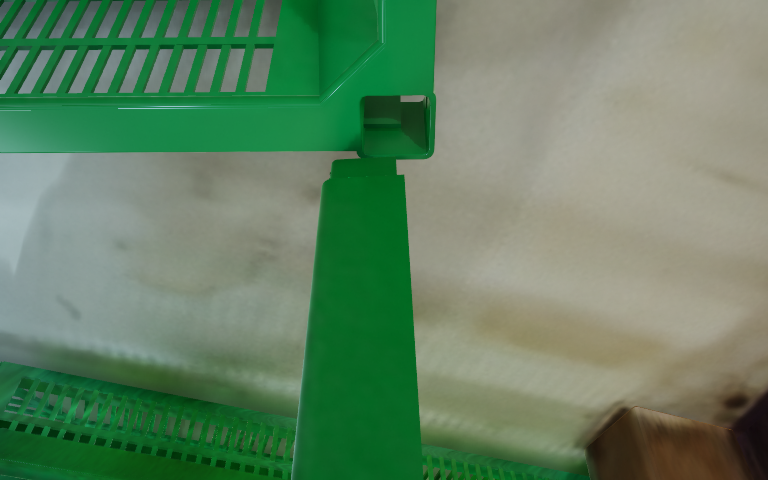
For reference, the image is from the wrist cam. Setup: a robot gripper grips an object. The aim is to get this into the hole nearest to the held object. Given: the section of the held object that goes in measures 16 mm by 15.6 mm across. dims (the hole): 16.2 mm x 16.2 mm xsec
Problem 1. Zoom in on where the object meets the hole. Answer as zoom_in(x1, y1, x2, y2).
zoom_in(240, 50, 550, 360)
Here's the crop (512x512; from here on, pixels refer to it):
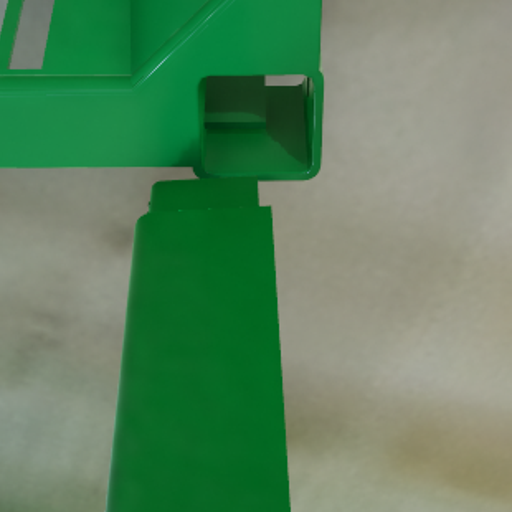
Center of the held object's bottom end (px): (207, 222)
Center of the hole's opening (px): (256, 126)
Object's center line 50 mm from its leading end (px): (203, 459)
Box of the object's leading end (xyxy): [149, 174, 262, 268]
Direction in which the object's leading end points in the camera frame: [-0.01, -0.61, 0.80]
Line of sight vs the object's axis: 33 deg
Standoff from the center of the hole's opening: 3.3 mm
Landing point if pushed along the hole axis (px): (208, 210)

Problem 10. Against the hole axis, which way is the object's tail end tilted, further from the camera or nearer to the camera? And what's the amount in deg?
Nearer, 3 deg

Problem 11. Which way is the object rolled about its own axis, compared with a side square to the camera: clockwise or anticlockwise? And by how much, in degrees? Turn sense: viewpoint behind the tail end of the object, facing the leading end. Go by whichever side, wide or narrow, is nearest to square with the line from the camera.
Anticlockwise, 5 deg

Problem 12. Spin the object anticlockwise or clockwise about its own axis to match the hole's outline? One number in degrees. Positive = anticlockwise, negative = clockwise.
-3

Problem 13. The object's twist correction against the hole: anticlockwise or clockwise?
The twist correction is clockwise.

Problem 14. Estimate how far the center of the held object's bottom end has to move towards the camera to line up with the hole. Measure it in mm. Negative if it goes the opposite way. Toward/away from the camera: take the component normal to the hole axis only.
14.7

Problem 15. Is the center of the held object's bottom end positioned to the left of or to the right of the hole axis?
Left

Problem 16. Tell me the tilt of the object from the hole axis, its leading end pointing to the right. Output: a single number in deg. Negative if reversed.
-1

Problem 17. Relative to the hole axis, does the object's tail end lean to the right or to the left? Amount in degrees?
Right, 1 deg
